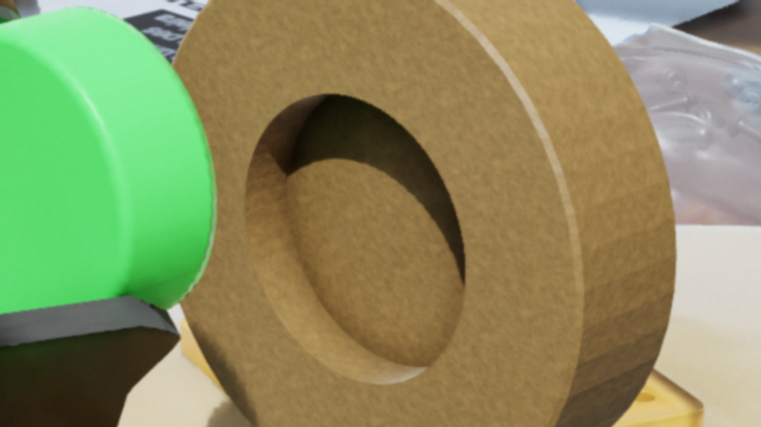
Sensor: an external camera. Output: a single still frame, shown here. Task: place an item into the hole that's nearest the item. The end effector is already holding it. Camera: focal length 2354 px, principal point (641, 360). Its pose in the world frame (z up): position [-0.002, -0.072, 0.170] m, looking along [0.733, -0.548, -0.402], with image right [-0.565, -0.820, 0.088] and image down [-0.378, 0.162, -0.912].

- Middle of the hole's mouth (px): (351, 241)
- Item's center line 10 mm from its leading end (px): (30, 185)
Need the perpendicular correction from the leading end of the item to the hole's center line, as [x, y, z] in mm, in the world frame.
[-6.3, -2.2, -14.6]
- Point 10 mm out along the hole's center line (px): (290, 262)
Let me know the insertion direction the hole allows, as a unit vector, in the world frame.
[0.33, -0.95, 0.00]
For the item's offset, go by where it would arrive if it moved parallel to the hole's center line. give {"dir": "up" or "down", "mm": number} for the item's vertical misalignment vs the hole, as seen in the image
{"dir": "up", "mm": 16.1}
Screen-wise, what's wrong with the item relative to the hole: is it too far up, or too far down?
It's too far up on the screen.
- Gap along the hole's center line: 31.0 mm
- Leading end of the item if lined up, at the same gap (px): (149, 311)
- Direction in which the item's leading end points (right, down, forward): [0.60, -0.29, 0.75]
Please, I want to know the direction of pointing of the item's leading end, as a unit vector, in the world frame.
[0.32, -0.95, 0.01]
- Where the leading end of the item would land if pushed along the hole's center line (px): (313, 106)
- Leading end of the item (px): (106, 163)
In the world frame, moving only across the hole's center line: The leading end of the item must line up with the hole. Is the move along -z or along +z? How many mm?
14.6 mm -z
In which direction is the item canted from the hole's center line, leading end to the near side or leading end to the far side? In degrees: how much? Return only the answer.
1° to the near side
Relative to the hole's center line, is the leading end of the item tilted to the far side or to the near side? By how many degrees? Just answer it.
1° to the near side
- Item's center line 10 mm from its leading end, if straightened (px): (30, 184)
